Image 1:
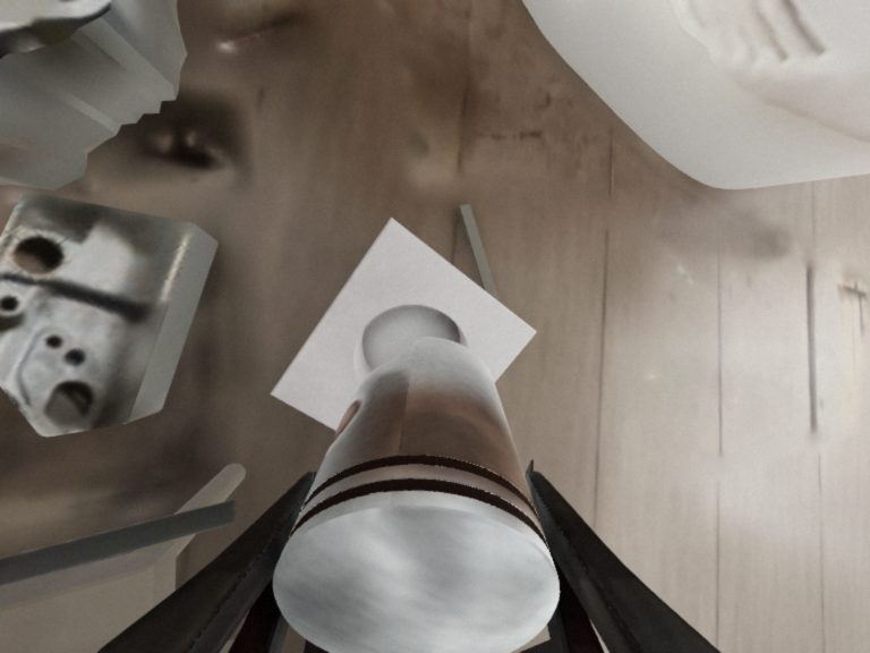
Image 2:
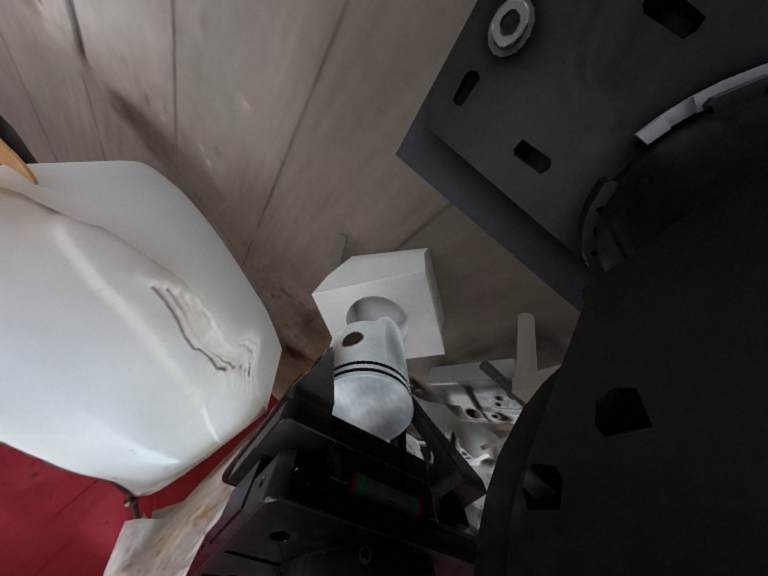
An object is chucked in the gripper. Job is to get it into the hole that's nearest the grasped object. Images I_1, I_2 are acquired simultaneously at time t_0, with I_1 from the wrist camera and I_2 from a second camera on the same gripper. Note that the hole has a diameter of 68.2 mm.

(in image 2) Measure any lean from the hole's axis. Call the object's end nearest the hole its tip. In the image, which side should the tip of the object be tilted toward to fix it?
Right
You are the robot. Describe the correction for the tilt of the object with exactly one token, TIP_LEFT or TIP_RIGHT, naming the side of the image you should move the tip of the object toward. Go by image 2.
TIP_RIGHT
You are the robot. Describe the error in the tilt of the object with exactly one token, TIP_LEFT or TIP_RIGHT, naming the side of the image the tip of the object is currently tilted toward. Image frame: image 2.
TIP_LEFT
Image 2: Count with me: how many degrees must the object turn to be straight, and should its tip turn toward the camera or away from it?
6 degrees, toward the camera.
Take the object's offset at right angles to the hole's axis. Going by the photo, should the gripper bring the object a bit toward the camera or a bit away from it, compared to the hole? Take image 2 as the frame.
A bit away from the camera, 6.1 mm.
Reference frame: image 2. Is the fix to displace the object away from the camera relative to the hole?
Yes
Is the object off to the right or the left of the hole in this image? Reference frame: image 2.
The left
